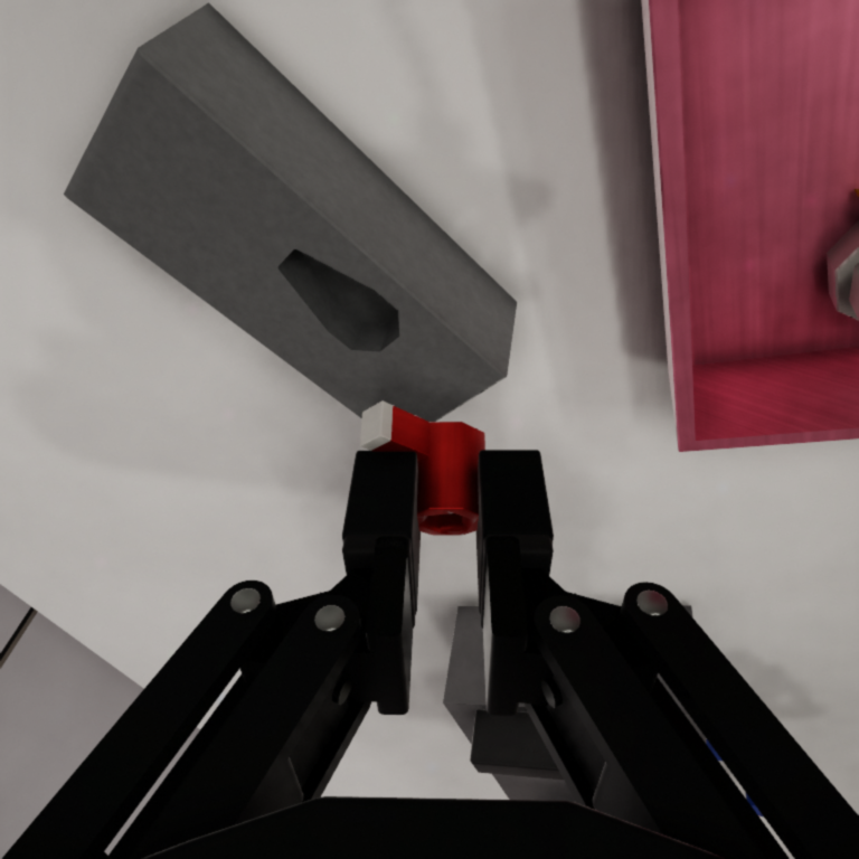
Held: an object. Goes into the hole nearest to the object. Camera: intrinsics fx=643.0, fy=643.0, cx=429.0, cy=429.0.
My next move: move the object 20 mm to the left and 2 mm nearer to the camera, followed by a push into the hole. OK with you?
Not yet. Swing the object's tail end 13.2 degrees to the left and 13.1 degrees nearer to the camera, pivoting on its leading end. Then make that move, and slide it straight in.

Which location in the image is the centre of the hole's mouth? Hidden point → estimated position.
(339, 303)

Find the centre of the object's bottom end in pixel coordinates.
(425, 428)

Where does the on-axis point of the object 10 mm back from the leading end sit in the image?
(424, 487)

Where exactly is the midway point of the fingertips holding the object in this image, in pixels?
(447, 482)

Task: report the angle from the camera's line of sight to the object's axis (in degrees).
62.4 degrees

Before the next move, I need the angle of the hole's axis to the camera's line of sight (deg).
39.1 degrees

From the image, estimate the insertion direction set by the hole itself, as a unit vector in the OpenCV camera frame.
[0.17, -0.71, 0.68]

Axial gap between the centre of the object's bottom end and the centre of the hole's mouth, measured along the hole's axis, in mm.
19 mm

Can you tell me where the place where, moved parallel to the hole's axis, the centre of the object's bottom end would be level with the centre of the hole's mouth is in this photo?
(444, 352)
